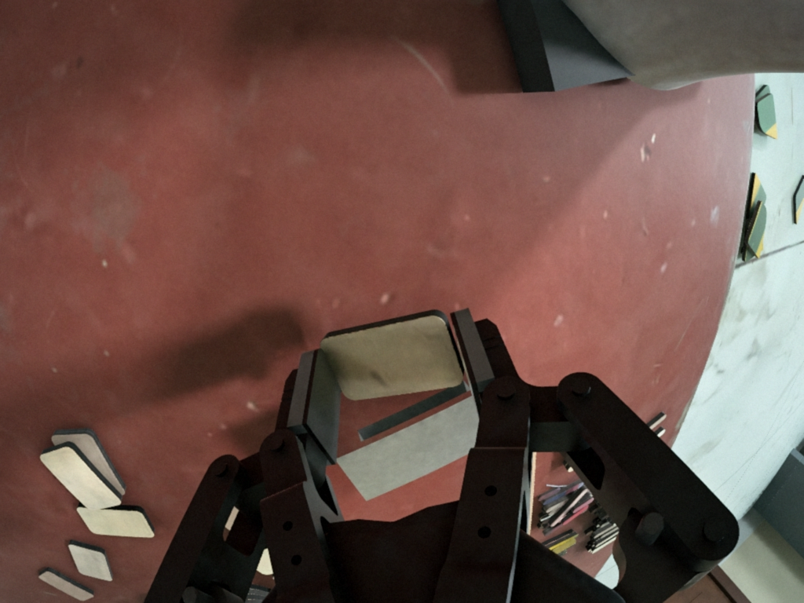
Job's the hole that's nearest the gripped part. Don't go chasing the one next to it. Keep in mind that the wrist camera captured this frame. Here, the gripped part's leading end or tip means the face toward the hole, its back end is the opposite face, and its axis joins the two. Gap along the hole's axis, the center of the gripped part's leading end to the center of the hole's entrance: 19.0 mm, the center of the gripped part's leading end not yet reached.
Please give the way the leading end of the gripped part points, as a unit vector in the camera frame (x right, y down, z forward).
[0.34, 0.88, 0.35]
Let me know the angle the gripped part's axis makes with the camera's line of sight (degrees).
58
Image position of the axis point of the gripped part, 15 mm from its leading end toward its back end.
[390, 357]
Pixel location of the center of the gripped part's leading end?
[404, 390]
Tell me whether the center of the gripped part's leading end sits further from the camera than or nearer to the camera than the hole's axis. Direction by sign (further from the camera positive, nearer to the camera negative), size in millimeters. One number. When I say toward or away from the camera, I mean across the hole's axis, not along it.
-7.2
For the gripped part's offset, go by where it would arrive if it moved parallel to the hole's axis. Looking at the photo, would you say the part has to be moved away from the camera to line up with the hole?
Yes
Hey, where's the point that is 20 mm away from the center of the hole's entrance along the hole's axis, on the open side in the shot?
[398, 377]
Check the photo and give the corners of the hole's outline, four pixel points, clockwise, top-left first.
[357, 430], [463, 380], [470, 389], [361, 441]
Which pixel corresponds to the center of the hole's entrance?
[413, 411]
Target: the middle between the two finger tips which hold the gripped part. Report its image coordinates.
[391, 357]
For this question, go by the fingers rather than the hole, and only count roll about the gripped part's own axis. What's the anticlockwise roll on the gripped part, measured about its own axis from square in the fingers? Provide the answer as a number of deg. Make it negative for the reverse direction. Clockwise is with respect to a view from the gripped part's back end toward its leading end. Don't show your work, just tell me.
-15
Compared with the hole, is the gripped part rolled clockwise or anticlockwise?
clockwise
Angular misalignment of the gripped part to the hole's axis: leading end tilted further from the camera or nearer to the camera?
nearer
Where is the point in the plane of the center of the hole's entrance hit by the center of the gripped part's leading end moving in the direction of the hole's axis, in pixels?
[418, 422]
